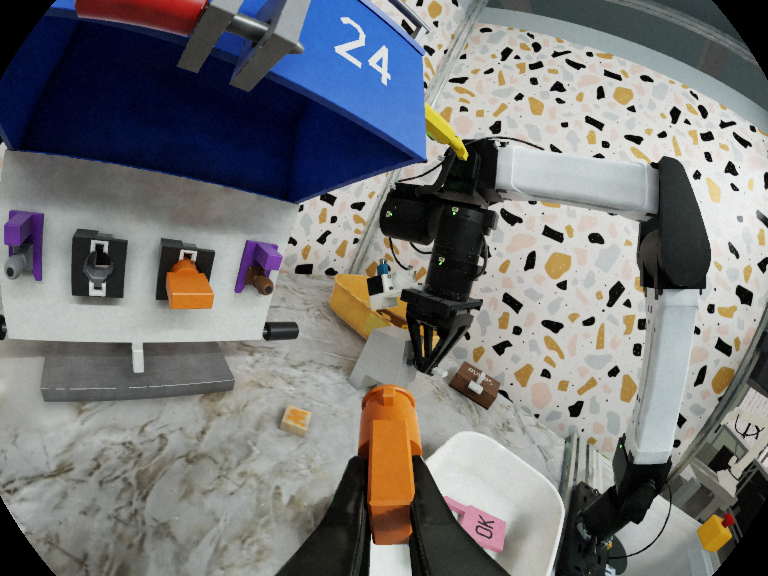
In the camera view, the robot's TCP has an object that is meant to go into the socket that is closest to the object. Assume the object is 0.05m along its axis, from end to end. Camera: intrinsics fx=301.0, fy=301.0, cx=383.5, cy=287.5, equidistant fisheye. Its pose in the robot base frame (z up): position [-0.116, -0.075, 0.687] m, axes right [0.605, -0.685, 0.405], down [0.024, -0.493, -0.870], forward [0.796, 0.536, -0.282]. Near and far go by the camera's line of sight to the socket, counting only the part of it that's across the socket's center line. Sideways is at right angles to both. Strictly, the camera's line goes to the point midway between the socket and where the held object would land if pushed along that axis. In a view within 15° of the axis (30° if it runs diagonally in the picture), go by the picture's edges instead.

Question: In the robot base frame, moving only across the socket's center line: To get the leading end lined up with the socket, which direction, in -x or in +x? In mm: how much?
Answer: Can't tell exactly from this view: somewhere between 10 mm -x and 0 mm. A closer look or another angle would help.
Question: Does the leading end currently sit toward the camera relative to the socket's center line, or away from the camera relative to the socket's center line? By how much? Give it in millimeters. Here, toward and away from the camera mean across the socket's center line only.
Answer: Can't tell exactly from this view: somewhere between 1 mm away and 13 mm away. I'd look again from closer, or from another side.
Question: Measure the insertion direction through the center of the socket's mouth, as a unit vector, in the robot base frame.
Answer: [0.00, 0.95, -0.30]
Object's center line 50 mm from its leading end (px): (445, 375)
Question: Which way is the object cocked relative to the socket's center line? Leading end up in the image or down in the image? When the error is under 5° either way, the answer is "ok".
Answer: ok
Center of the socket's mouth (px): (411, 359)
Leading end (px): (413, 360)
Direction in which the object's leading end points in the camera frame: [-0.76, -0.25, 0.59]
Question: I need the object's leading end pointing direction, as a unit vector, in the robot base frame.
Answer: [0.01, 0.97, -0.26]
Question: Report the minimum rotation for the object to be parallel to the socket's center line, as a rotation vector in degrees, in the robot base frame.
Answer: [-3, 0, 0]
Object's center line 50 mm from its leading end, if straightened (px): (446, 373)
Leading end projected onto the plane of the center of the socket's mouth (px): (412, 360)
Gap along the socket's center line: 1 mm
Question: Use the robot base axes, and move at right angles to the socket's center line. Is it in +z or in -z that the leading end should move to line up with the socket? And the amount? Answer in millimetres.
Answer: +z, 1 mm
